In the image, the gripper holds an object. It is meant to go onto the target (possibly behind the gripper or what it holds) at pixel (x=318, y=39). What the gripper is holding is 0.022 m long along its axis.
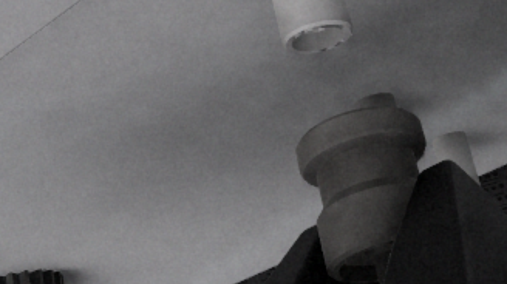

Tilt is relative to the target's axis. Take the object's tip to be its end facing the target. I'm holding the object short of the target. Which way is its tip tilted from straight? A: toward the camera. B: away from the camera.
B
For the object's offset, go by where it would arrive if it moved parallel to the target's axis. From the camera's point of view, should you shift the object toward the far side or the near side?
The near side
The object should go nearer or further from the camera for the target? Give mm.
Nearer, 3 mm.
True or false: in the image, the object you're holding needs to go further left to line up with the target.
True
